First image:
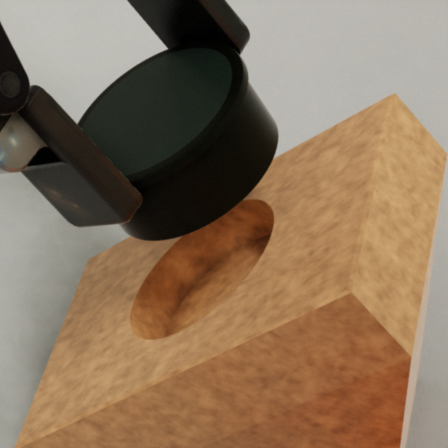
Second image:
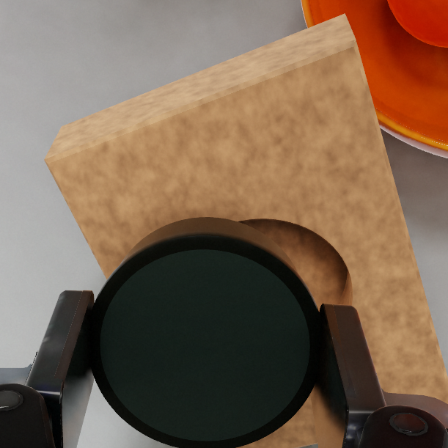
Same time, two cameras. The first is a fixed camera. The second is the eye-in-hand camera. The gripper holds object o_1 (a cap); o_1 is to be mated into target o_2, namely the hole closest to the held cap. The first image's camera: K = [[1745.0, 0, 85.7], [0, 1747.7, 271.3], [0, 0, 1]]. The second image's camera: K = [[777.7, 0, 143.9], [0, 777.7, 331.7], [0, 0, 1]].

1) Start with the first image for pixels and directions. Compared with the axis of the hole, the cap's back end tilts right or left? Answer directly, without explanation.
Right
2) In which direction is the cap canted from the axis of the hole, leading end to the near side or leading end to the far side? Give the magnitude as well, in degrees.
Far side, 11°
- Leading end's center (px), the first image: (195, 171)
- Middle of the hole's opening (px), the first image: (200, 268)
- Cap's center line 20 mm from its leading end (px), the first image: (152, 111)
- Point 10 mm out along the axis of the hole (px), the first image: (173, 240)
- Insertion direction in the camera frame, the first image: [0.66, 0.66, 0.36]
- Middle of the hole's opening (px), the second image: (259, 300)
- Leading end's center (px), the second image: (205, 313)
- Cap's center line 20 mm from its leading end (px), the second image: (203, 350)
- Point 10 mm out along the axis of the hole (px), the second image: (260, 323)
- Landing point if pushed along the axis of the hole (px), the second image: (209, 269)
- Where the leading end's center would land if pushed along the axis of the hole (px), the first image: (246, 225)
